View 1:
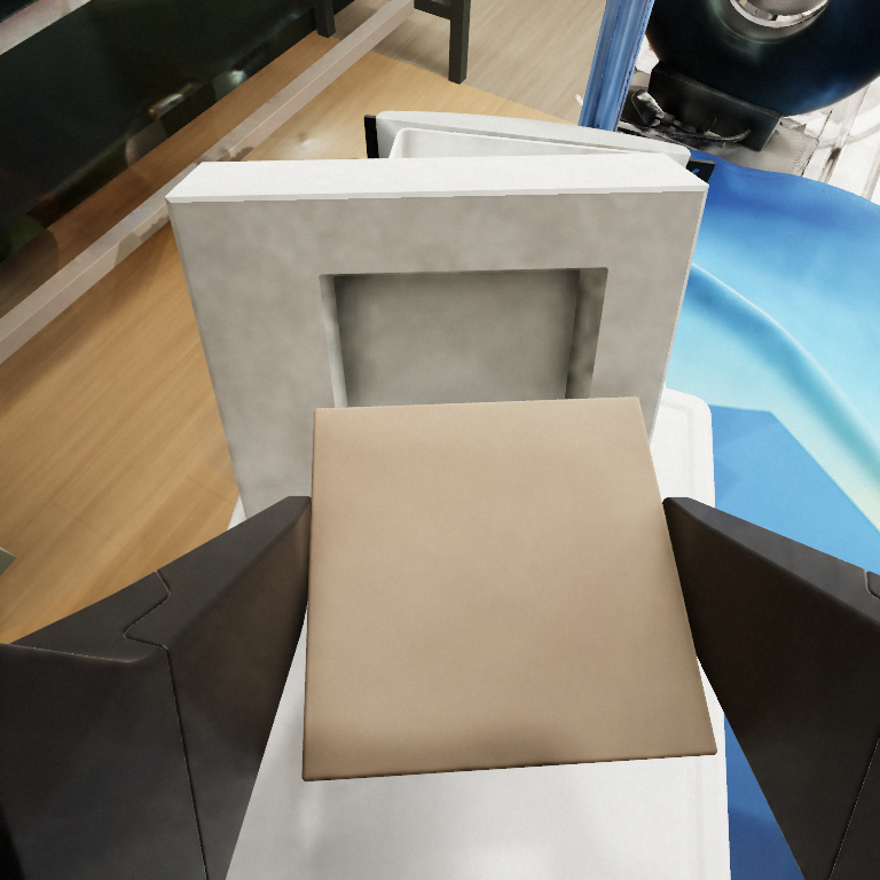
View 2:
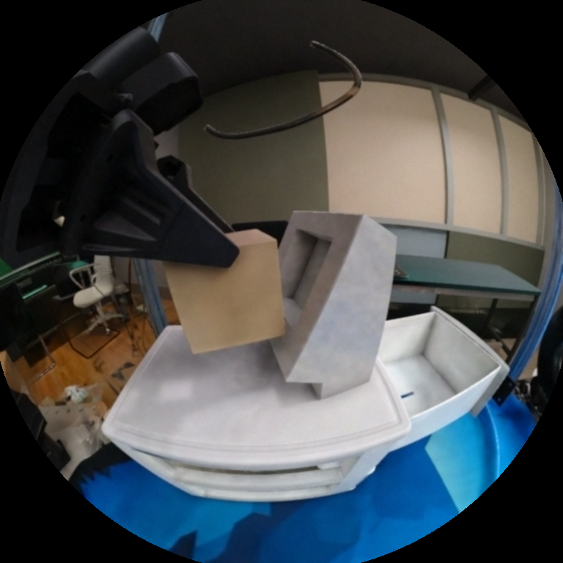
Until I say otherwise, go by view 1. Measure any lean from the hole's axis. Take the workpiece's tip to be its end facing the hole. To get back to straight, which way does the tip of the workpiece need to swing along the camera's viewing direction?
Away from the camera
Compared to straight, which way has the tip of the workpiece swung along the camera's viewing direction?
Toward the camera
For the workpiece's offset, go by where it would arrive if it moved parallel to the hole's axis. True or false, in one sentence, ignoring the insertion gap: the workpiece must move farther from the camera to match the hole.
False, it must not move farther from the camera.
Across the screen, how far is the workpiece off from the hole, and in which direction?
1.0 mm to the left
